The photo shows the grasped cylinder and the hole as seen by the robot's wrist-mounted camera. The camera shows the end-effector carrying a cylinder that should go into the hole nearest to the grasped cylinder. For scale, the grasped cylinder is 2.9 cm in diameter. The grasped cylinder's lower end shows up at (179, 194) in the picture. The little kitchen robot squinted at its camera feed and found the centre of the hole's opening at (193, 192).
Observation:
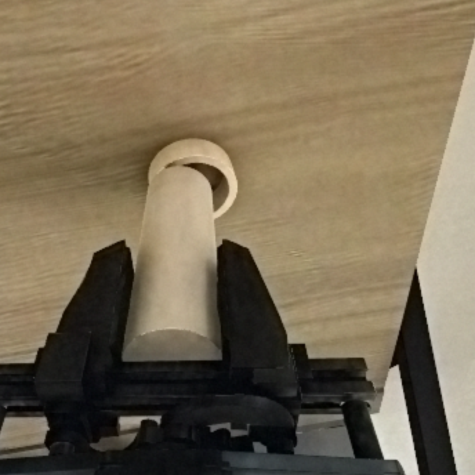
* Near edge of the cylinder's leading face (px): (175, 165)
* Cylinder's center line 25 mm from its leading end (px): (178, 226)
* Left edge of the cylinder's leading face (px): (148, 197)
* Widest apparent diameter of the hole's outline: 71 px
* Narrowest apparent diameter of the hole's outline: 55 px
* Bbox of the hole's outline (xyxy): [158, 163, 228, 218]
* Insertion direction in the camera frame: [-0.09, -0.59, 0.81]
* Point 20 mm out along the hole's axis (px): (199, 221)
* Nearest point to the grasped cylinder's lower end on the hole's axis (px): (194, 196)
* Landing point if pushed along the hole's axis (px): (179, 190)
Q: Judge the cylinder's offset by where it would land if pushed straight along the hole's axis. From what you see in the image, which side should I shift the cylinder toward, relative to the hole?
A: The right
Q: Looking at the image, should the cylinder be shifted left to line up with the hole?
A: No
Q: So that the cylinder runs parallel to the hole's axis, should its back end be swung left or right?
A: Right
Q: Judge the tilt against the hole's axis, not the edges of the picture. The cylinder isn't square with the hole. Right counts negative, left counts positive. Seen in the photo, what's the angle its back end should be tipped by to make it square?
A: -6°
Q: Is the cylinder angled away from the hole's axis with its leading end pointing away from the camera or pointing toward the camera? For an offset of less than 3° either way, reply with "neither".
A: Away
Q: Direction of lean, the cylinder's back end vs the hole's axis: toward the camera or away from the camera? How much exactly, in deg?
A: 7° toward
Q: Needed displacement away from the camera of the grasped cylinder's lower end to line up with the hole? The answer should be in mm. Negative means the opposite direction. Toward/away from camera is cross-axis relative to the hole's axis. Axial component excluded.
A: 3
